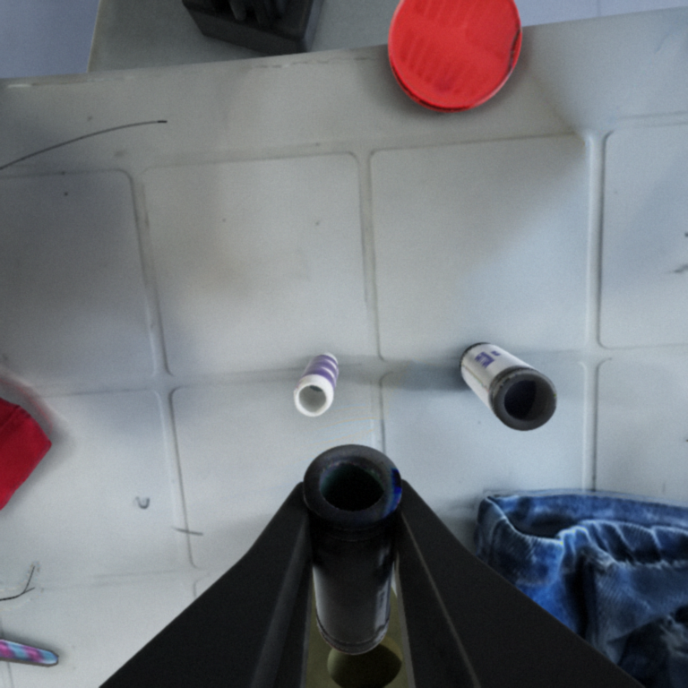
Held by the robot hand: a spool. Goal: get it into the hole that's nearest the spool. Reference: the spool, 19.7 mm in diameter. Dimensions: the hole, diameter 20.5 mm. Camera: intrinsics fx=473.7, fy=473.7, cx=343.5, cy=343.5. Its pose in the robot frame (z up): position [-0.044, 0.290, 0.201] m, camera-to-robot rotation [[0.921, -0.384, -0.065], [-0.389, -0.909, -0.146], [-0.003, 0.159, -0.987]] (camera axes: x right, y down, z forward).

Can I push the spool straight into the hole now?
No. Tilt the spool's rear end 3° left and 28° away from the camera, pivoting on its leading end. Move the spool 1.7 mm right and 0.6 mm towards the camera. Then slide it straight in.
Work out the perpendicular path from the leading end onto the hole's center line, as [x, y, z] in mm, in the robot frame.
[1.7, -0.5, 0.5]
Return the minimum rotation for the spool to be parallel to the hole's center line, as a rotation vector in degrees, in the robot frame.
[-26, 8, 5]
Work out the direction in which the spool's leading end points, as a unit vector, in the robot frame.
[-0.33, -0.82, -0.46]
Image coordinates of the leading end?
(352, 614)
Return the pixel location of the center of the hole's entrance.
(364, 659)
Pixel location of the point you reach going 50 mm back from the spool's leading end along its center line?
(352, 502)
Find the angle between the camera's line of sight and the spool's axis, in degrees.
24°
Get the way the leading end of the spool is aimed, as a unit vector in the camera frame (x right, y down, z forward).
[0.01, 0.80, 0.60]
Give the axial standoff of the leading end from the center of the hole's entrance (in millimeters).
13.7 mm
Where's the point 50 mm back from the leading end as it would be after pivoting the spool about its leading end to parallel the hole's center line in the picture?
(331, 438)
